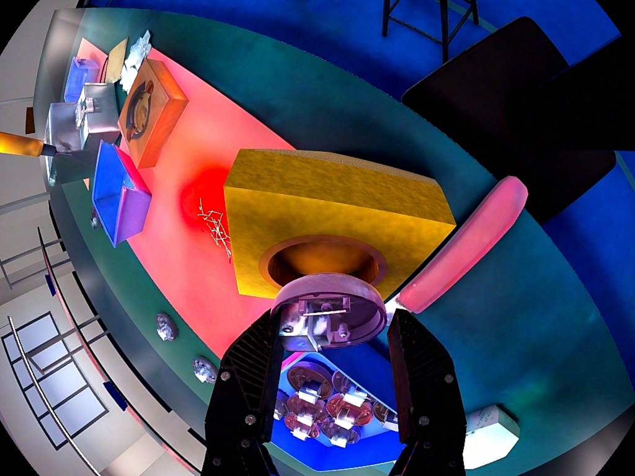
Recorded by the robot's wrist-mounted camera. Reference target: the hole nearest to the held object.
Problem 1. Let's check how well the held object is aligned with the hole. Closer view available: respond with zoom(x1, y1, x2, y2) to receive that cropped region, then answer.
zoom(210, 170, 450, 410)
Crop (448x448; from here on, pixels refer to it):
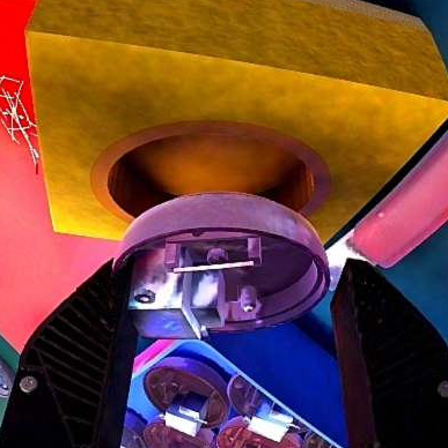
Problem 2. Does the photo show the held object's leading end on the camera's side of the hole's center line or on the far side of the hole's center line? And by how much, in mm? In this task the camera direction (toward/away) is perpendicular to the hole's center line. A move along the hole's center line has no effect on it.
Far side, 7 mm
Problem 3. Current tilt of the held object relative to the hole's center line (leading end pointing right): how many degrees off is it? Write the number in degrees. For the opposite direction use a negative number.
1
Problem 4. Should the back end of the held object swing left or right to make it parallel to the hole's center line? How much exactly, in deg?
Right, 1 deg
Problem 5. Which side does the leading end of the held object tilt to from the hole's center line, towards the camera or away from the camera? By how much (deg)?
Away, 11 deg
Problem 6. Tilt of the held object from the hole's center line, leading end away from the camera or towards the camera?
Away
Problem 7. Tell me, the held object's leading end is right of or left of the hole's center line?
Right
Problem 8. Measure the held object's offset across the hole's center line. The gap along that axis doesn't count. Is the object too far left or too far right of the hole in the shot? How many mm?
Right, 4 mm
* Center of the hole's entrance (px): (210, 193)
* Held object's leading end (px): (221, 245)
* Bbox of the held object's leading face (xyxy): [132, 188, 311, 287]
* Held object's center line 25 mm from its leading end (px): (219, 317)
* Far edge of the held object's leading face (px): (220, 288)
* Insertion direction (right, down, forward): [0.03, -0.80, 0.60]
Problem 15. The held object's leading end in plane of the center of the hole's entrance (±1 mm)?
No
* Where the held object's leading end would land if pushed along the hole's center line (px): (221, 204)
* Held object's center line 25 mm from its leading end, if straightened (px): (221, 322)
